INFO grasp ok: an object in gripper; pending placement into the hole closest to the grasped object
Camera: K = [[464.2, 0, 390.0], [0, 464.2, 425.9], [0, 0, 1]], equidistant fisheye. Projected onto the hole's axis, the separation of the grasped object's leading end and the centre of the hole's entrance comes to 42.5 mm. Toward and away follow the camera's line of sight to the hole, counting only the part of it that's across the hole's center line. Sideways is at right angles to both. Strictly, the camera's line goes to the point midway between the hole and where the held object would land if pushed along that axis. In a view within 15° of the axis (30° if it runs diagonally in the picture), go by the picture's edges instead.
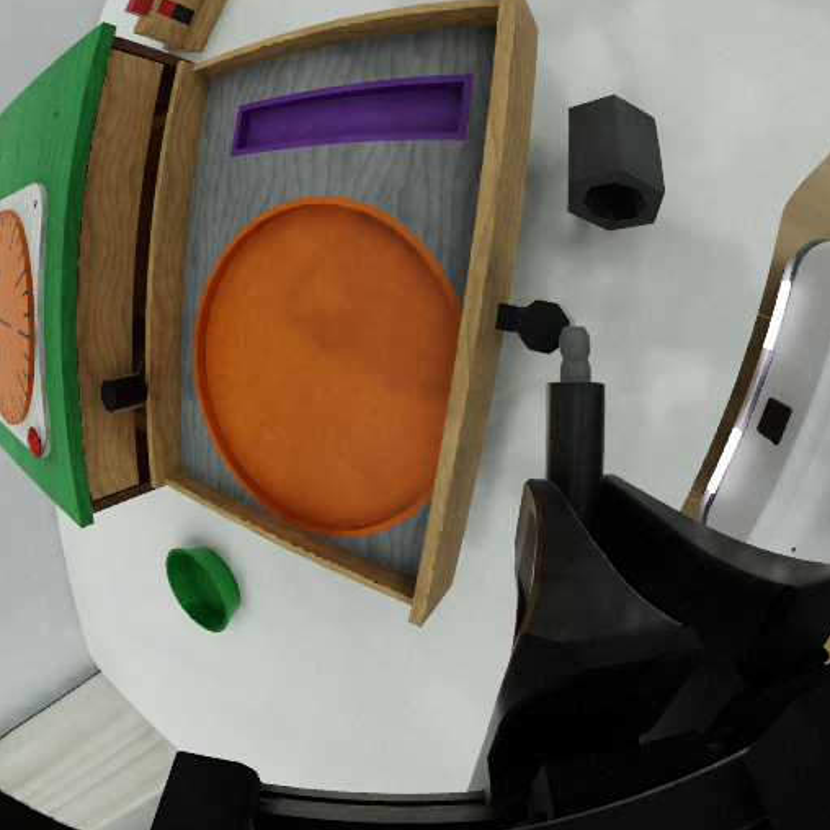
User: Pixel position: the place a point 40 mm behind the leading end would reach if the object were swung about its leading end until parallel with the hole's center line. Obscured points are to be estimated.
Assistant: (555, 487)

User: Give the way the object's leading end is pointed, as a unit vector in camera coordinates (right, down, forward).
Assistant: [0.00, -1.00, -0.05]

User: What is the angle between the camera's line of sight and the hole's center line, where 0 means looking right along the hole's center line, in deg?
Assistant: 53 deg

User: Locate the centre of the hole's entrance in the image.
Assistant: (614, 202)

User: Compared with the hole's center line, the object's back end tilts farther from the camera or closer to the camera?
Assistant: Farther

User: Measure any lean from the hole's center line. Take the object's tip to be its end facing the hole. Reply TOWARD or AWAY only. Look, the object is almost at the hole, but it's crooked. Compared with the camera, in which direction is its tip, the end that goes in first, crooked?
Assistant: TOWARD

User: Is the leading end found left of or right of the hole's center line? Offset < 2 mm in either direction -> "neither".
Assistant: Left

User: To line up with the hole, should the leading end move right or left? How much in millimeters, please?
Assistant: Right, 10.4 mm

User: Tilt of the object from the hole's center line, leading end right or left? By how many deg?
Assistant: Left, 6 deg

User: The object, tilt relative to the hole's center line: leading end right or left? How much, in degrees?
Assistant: Left, 6 deg

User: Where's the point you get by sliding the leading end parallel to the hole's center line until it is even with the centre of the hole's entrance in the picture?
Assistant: (579, 193)

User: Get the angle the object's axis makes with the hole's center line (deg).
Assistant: 14 deg
